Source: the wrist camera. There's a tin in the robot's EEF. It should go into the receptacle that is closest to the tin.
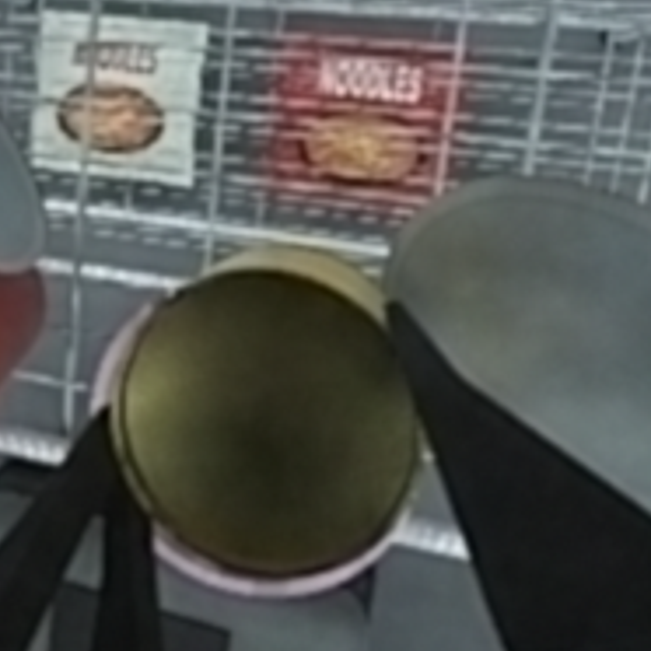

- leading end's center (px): (285, 365)
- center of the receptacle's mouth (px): (246, 438)
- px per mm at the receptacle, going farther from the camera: 3.3
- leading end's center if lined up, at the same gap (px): (236, 465)
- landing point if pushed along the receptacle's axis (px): (292, 344)
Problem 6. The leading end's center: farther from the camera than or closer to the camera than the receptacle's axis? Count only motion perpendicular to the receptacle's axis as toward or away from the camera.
closer
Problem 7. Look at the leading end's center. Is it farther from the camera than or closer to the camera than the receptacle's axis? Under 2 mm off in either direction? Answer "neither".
closer
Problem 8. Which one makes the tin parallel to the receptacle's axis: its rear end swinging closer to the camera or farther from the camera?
farther
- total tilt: 4.2°
